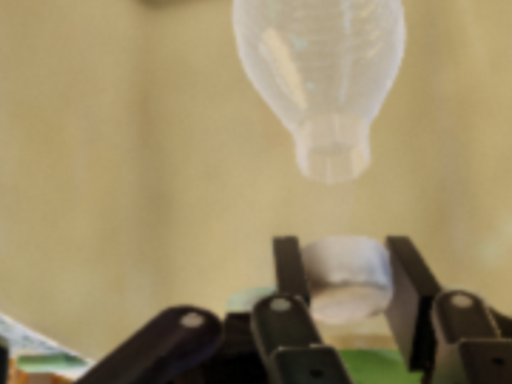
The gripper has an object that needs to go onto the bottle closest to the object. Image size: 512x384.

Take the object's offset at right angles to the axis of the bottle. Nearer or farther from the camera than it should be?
farther
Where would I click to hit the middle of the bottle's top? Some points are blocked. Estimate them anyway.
[333, 162]
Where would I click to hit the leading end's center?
[340, 259]
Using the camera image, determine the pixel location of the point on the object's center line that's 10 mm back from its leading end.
[343, 291]
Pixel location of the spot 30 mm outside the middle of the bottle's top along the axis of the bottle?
[340, 248]
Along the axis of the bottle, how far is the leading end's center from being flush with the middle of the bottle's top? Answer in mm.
31.5 mm
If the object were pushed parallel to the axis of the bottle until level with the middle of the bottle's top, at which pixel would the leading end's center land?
[333, 169]
